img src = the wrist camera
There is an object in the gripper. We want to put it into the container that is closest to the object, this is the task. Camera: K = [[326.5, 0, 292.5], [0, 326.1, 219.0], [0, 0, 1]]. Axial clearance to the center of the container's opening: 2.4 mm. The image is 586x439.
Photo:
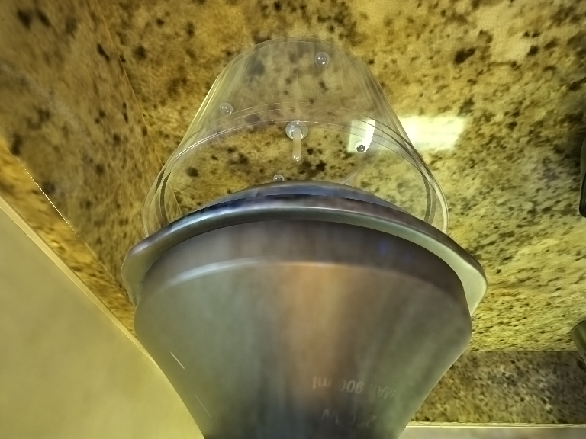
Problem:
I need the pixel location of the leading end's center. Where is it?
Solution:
[301, 261]
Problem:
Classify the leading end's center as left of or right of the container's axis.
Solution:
right
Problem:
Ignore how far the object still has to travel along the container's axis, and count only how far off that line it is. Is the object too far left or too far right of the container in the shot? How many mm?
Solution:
Right, 3.2 mm
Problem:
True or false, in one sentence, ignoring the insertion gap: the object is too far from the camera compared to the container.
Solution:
True, it is too far from the camera.
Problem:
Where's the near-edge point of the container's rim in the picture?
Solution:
[293, 126]
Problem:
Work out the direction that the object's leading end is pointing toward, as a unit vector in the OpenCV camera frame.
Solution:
[0.03, -0.75, 0.66]
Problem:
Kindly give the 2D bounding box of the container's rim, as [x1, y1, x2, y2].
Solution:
[151, 127, 442, 313]
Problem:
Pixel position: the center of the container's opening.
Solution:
[294, 249]
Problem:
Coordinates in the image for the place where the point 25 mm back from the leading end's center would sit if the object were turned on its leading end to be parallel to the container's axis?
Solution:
[302, 310]
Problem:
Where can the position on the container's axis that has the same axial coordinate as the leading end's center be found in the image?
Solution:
[294, 253]
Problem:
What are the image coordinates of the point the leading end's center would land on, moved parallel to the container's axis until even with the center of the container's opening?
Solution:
[301, 257]
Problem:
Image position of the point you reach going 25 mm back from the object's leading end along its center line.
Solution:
[301, 310]
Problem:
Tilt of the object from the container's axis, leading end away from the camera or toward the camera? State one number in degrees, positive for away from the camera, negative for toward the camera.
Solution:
0
